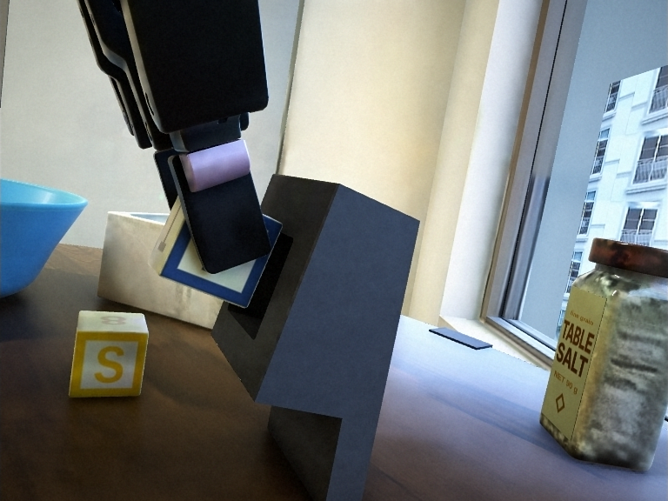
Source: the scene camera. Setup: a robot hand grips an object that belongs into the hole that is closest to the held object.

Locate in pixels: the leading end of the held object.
x=252, y=261
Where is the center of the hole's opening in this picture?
x=257, y=277
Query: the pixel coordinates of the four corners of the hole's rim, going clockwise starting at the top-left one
x=260, y=223, x=294, y=238, x=254, y=341, x=226, y=309
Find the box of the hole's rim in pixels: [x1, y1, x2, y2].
[226, 223, 294, 341]
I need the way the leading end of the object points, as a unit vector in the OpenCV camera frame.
[0.80, 0.39, 0.46]
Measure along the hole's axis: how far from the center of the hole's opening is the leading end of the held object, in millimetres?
3 mm
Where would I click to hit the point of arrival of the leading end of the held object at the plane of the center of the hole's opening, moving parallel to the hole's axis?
x=259, y=263
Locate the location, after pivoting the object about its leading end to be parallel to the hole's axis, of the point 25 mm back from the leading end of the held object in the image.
x=183, y=238
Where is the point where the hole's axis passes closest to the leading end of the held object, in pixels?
x=249, y=274
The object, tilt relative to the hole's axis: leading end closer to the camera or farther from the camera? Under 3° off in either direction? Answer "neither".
neither
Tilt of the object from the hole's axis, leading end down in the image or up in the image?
down
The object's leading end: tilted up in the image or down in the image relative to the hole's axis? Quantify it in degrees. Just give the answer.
down, 4.4°
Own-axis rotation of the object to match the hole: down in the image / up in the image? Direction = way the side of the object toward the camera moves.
down
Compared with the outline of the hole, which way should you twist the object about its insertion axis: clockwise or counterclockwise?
Twist it clockwise.
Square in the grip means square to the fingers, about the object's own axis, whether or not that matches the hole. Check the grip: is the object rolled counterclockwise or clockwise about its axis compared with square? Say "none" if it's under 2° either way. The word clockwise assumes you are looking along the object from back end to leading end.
counterclockwise
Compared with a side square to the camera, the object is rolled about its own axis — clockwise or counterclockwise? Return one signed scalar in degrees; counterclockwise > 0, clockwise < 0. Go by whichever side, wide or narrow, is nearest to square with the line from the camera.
0.5
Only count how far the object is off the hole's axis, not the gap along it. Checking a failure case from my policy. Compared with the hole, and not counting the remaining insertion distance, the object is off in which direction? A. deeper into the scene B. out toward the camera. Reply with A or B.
A
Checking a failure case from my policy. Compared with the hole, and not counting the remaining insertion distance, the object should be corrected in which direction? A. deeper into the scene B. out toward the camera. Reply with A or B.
B
